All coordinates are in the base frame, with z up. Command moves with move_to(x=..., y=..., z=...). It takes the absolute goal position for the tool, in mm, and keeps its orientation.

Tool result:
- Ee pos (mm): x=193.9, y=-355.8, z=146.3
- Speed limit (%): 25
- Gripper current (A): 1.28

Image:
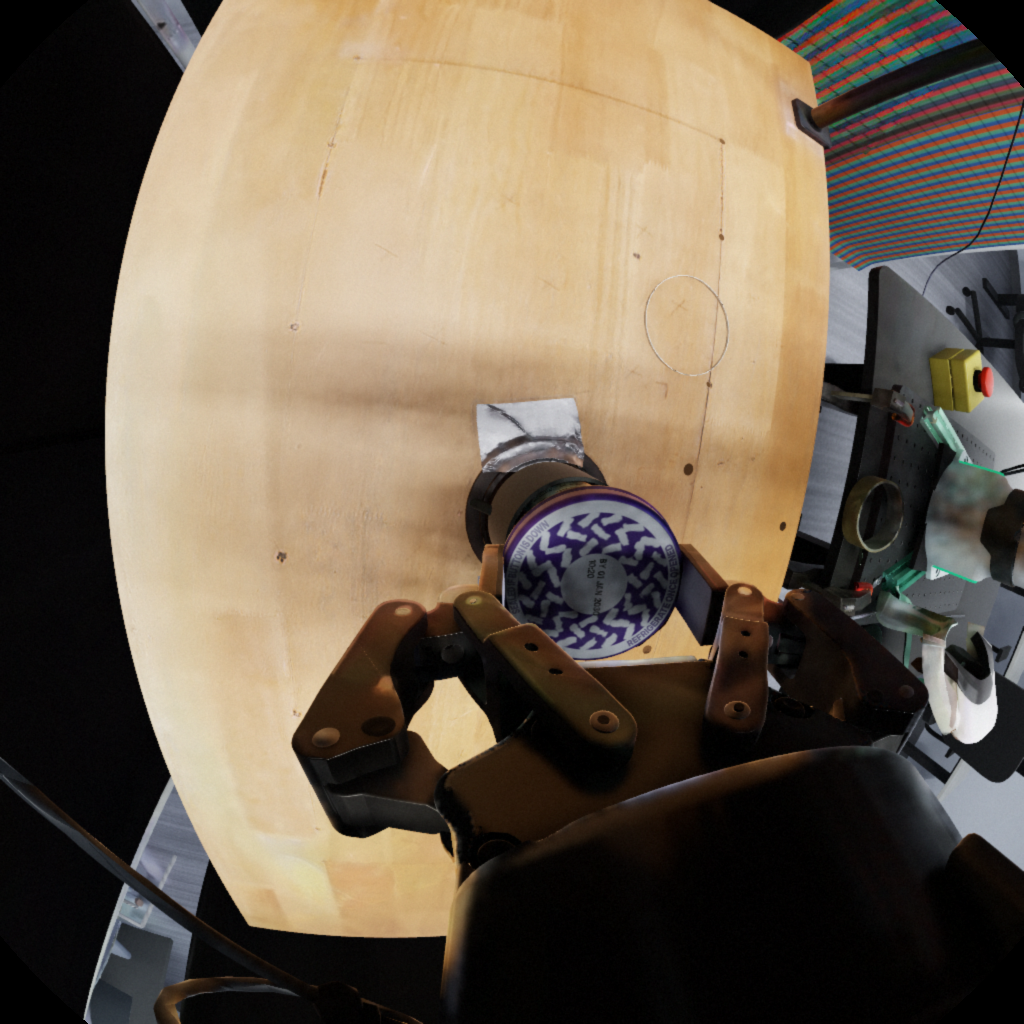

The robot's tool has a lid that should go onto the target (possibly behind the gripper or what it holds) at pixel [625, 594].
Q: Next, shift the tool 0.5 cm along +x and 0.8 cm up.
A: move_to(x=198.9, y=-355.8, z=154.3)

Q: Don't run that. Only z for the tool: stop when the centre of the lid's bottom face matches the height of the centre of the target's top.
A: move_to(x=193.9, y=-355.8, z=125.8)
